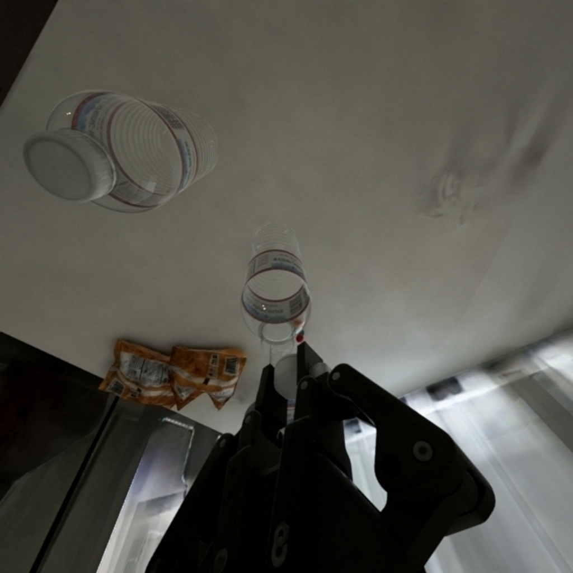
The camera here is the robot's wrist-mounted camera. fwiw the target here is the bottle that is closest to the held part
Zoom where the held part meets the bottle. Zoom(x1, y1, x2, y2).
zoom(210, 280, 340, 410)
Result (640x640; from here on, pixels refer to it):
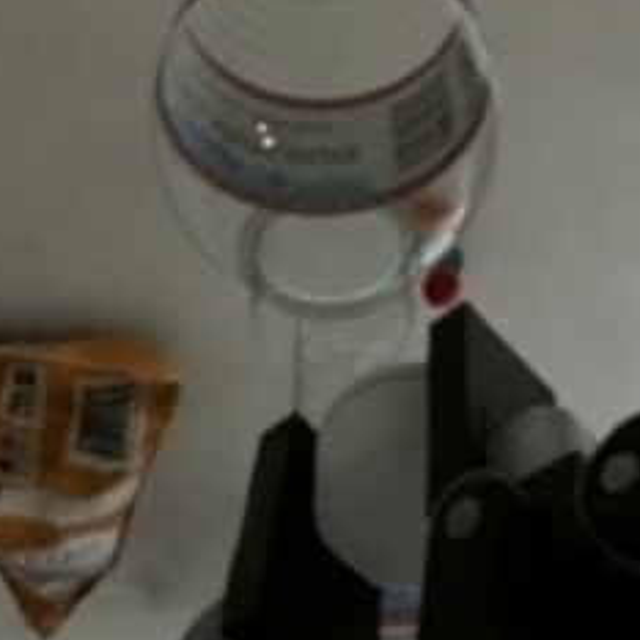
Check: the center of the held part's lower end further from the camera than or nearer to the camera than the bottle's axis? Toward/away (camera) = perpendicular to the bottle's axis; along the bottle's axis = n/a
further
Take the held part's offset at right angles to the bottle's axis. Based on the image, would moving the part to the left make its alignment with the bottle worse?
No
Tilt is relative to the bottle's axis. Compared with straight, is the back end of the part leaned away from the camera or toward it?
Toward the camera
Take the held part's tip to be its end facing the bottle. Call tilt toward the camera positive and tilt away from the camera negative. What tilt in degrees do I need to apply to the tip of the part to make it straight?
+11°
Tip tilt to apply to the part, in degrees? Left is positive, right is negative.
+3°
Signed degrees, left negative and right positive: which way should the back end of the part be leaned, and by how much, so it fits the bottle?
+3°
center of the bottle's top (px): [330, 257]
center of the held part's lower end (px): [414, 440]
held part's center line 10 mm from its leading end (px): [416, 492]
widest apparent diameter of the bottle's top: 187 px
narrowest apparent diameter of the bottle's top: 135 px
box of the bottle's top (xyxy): [237, 187, 423, 322]
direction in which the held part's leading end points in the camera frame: [0.01, -0.39, 0.92]
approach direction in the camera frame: [-0.05, -0.56, 0.83]
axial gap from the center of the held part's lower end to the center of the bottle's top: 25.6 mm
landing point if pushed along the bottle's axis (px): [401, 307]
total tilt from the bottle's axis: 12°
